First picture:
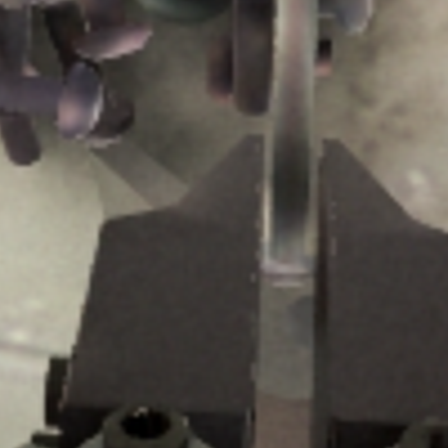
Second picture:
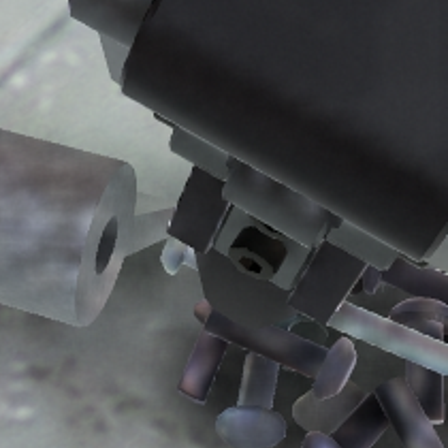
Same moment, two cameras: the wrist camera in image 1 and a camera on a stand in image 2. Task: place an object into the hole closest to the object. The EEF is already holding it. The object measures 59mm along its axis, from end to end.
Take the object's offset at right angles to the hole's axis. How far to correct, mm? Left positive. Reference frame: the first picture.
-2.8 mm
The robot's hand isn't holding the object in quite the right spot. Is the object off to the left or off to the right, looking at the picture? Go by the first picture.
It's off to the left.
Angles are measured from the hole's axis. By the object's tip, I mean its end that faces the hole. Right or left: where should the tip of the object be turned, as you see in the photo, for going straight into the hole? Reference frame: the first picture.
right
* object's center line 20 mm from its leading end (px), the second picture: (312, 303)
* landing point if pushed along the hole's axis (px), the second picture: (114, 227)
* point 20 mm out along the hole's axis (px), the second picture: (256, 287)
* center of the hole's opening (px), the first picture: (318, 320)
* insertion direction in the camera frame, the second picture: [-0.88, -0.26, 0.41]
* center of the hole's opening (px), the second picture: (106, 245)
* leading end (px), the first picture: (285, 274)
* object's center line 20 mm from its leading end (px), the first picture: (291, 117)
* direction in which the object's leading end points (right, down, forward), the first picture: [-0.06, 0.78, 0.63]
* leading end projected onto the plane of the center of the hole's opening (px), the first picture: (292, 323)
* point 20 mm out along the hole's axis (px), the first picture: (300, 176)
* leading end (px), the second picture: (166, 242)
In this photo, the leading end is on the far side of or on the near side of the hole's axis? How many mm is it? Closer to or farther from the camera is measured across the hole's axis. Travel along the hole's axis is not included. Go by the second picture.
1.2 mm to the far side
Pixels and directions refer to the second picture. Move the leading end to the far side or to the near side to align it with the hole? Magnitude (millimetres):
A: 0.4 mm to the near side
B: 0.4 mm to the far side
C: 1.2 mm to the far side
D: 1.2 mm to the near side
D
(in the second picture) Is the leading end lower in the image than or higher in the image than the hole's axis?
higher
